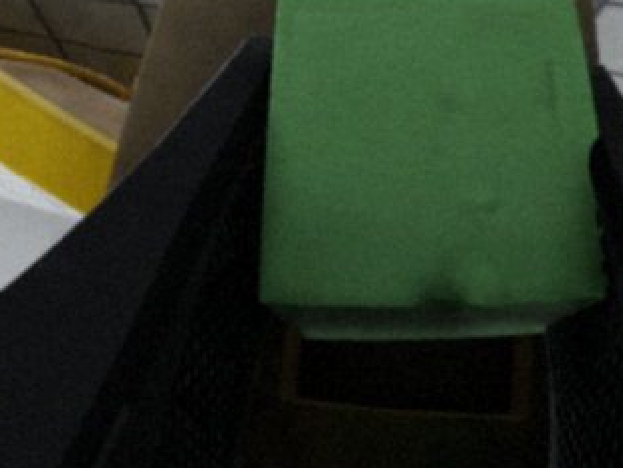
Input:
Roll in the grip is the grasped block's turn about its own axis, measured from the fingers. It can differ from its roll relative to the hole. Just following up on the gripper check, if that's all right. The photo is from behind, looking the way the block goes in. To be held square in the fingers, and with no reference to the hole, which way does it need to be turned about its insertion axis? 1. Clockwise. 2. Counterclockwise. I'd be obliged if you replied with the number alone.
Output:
1

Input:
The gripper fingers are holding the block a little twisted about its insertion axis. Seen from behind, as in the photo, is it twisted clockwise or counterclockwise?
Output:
Counterclockwise

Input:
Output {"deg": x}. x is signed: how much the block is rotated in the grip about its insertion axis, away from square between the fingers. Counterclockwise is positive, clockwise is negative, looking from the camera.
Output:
{"deg": 6}

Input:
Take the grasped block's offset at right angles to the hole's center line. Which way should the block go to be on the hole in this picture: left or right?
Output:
left

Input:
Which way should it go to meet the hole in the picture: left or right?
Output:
Left

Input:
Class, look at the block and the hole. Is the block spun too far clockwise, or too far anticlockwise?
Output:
anticlockwise

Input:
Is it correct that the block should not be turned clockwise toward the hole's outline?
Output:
No

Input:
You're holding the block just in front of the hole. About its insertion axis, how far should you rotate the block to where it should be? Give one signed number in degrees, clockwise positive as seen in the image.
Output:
+6°

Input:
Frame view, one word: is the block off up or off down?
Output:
up

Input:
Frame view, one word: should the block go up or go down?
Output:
down

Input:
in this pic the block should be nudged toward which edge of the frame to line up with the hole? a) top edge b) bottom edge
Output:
b
